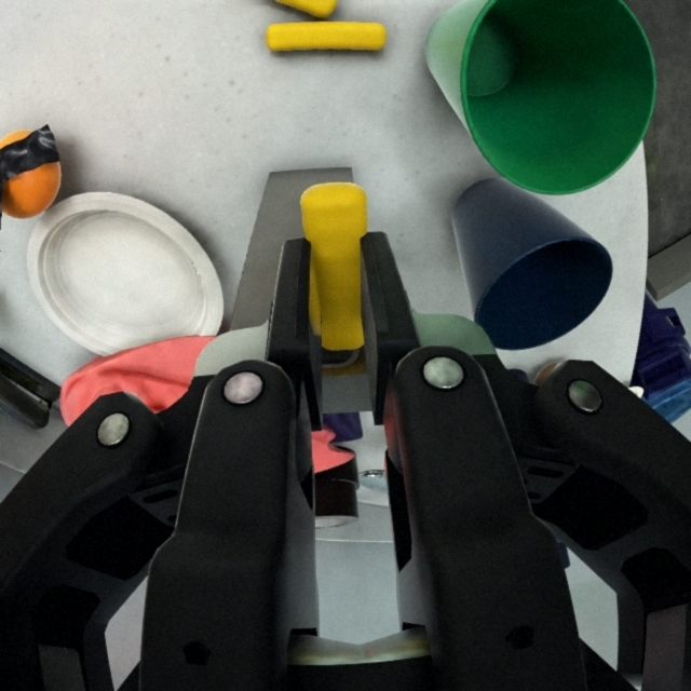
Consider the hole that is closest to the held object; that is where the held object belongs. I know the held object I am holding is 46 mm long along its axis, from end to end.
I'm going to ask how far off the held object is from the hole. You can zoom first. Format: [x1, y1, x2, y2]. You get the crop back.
[230, 220, 490, 480]
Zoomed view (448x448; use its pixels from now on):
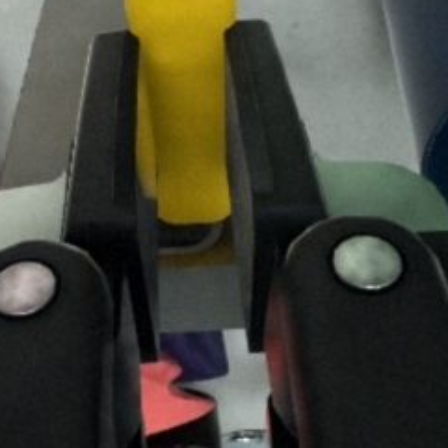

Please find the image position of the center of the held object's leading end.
[194, 211]

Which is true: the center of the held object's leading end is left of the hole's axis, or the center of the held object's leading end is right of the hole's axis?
right

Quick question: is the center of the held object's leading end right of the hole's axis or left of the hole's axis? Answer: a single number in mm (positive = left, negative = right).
-4.9

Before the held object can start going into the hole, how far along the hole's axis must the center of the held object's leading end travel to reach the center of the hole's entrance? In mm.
1.2 mm

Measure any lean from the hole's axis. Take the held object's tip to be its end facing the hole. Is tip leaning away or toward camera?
toward

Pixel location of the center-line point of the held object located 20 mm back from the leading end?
[188, 112]

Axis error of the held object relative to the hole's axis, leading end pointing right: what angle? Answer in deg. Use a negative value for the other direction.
1

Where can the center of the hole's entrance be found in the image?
[165, 219]

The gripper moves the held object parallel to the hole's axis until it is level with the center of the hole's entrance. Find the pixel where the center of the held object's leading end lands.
[195, 215]

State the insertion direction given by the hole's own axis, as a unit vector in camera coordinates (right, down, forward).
[0.01, 0.61, 0.79]

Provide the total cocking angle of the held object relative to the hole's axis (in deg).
6
